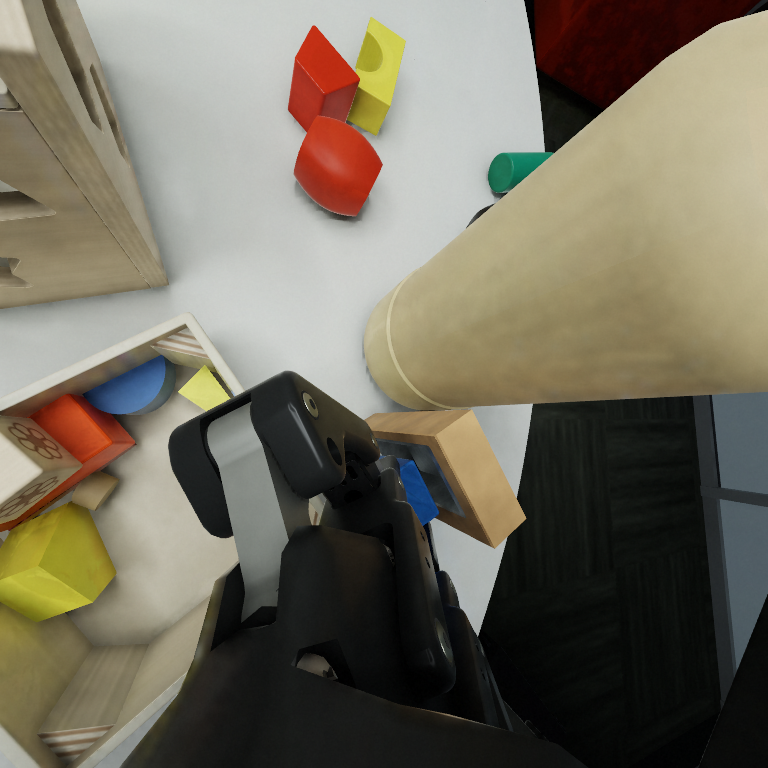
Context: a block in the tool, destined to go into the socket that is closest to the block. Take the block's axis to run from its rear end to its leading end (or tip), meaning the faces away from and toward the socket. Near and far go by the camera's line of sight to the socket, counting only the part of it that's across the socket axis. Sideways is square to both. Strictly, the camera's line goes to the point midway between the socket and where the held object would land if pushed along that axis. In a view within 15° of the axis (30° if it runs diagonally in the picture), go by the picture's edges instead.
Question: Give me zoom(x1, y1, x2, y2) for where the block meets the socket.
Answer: zoom(320, 360, 510, 550)
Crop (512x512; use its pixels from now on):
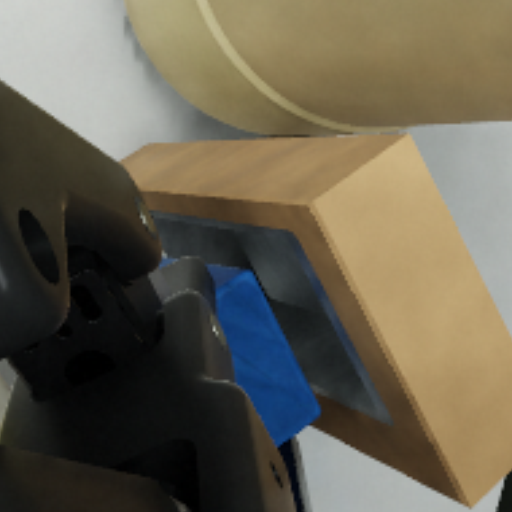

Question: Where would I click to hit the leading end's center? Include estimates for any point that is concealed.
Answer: (214, 320)

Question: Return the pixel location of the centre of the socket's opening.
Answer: (243, 298)

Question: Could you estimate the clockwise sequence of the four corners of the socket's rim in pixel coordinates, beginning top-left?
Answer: (144, 215), (287, 239), (378, 413), (212, 340)

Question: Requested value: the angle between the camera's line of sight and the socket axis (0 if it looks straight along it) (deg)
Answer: 72

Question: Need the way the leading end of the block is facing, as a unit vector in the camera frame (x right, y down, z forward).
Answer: [0.81, -0.43, 0.41]

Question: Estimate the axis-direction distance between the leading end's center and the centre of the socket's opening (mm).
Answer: 4

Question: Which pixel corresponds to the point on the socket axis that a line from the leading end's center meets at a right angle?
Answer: (225, 311)

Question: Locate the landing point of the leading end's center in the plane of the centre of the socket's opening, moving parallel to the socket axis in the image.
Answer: (231, 307)

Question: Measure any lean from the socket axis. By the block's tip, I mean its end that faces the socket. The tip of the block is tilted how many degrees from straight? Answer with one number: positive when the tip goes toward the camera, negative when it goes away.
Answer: -2°

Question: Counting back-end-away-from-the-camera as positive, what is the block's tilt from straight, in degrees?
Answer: -2 degrees

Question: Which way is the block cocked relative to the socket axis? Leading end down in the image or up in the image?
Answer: down

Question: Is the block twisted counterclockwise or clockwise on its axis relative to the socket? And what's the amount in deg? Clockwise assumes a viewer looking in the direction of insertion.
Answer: 2° counterclockwise

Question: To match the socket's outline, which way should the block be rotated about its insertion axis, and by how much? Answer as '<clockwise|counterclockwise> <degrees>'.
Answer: clockwise 2

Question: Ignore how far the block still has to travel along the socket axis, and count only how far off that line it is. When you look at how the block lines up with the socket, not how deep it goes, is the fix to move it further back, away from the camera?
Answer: No

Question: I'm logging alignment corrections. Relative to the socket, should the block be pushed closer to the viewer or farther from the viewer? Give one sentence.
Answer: It should be pushed closer to the viewer.

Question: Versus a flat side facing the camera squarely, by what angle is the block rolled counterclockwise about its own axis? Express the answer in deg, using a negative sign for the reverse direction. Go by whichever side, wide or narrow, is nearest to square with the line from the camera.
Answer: -19
